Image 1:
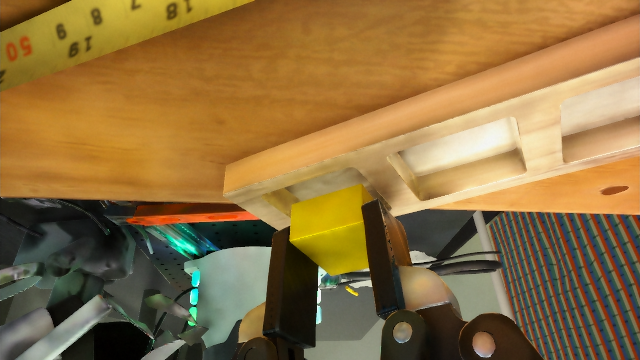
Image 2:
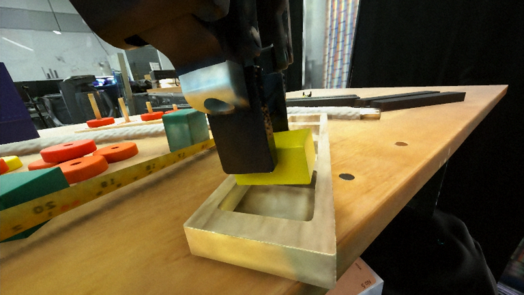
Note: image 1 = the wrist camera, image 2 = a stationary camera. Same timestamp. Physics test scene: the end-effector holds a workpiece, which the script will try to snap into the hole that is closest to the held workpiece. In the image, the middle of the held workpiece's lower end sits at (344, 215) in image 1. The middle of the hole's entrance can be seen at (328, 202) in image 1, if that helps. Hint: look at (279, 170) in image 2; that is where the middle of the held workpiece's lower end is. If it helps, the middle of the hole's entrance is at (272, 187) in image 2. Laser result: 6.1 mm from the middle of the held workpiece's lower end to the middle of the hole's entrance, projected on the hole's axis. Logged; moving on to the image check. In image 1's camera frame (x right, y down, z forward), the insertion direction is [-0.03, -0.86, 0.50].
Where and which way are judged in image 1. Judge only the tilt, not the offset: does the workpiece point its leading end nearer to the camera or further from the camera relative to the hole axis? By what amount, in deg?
further, 8 degrees
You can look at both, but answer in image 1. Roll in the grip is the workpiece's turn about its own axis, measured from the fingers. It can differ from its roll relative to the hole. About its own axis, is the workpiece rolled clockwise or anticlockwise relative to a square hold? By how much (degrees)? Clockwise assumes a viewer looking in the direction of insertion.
clockwise, 1 degree
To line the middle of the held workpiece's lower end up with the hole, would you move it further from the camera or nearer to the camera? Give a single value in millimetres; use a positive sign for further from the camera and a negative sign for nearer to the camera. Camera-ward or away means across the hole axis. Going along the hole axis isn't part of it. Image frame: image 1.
0.4
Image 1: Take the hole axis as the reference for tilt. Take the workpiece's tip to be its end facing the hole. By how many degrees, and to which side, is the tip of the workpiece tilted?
2° to the right
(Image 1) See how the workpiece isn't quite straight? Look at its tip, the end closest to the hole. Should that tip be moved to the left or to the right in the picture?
Left
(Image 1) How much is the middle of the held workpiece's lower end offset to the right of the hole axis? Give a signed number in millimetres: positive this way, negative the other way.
5.9
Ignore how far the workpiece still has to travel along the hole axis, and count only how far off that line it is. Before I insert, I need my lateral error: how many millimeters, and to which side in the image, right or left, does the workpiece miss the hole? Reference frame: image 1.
5.9 mm, right
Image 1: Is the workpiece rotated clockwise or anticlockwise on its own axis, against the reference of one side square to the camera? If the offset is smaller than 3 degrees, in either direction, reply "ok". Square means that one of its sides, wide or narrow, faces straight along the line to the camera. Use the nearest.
anticlockwise
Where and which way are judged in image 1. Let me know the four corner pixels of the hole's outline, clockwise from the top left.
(257, 195), (353, 165), (393, 208), (309, 229)
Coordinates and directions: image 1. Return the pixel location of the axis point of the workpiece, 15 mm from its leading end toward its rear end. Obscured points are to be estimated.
(346, 250)
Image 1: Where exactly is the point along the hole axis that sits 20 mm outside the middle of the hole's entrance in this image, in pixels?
(330, 251)
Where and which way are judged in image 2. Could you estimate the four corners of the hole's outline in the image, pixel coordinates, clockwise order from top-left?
(249, 166), (317, 170), (312, 223), (215, 209)
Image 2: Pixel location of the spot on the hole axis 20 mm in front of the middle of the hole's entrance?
(269, 147)
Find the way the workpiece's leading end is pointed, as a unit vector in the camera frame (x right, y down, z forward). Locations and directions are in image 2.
[0.20, 0.94, 0.27]
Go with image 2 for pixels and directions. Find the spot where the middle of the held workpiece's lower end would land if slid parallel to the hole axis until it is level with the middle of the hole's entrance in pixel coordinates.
(280, 181)
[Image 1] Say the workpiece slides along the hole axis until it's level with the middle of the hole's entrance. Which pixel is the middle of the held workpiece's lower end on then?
(343, 201)
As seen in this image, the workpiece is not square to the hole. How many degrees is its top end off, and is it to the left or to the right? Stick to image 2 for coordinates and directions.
7 degrees, to the left
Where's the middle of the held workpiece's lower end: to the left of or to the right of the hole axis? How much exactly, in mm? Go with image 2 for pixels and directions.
right, 3.6 mm
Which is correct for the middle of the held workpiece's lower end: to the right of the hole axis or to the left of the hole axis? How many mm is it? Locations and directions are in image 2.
right, 3.6 mm
